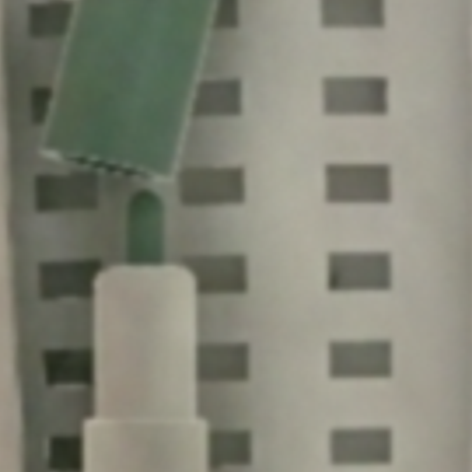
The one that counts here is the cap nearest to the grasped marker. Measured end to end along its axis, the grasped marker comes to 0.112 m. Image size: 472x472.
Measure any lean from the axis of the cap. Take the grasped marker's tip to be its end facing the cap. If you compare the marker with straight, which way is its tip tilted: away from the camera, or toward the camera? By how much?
Away from the camera, 5 degrees

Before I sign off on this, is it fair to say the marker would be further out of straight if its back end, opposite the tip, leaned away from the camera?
No

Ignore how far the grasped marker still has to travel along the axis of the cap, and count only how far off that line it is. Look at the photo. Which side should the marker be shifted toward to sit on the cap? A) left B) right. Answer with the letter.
A

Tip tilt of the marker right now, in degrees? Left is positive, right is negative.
+13°

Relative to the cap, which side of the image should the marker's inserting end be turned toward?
Right
